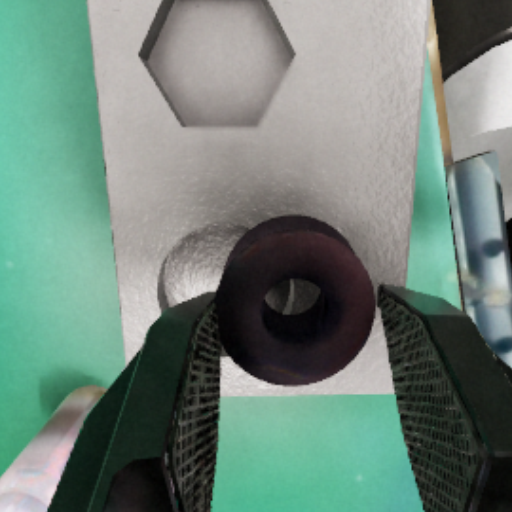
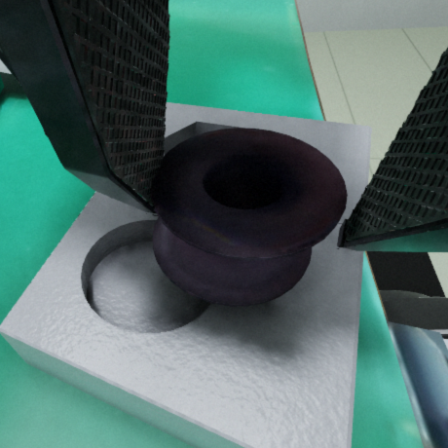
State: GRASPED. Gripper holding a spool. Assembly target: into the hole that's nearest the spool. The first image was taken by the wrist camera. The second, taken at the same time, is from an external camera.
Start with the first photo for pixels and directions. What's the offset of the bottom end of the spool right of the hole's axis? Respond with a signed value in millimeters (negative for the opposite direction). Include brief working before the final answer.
Leading end at (291, 286), hole at (225, 293)
Gap along the axis ≈ 12.4 mm
Pushed straight in, it lands at (287, 272)
Its miss has a component of 62.5 px right
Scale that way ≈ 3.81 px/mm
Offset = 62.5 / 3.81 = 16.4 mm
Final answer: 16.4

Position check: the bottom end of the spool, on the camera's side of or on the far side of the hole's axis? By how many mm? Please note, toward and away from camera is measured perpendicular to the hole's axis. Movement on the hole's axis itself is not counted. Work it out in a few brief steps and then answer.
The first photo: leading end at (291, 286), hole at (225, 293)
The second photo: leading end at (226, 240), hole at (148, 269)
Let g be the gap along the axis, d the offset away from the first photo's camera, and s the offset to the right in the first photo
s ≈ 16.4 mm
In the first photo it looks -4.5 mm out along the axis: 0.32 g + 0.93 d - 0.2 s = -4.5
In the second photo it looks 6.9 mm out along the axis: 0.59 g - 0.75 d - 0.29 s = 6.9
Solving: g = 12.6 mm, d = -5.6 mm
Final answer: Camera's side, 5.6 mm
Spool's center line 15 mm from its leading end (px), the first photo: (297, 310)
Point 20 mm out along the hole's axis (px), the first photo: (220, 322)
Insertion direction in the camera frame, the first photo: [-0.02, -0.30, 0.95]
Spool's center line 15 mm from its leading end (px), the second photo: (244, 187)
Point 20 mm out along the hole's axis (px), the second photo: (149, 214)
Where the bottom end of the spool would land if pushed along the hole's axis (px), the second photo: (216, 272)

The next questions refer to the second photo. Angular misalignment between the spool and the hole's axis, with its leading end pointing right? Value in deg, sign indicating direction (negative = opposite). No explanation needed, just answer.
0

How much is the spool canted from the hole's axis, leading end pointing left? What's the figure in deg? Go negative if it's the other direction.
0
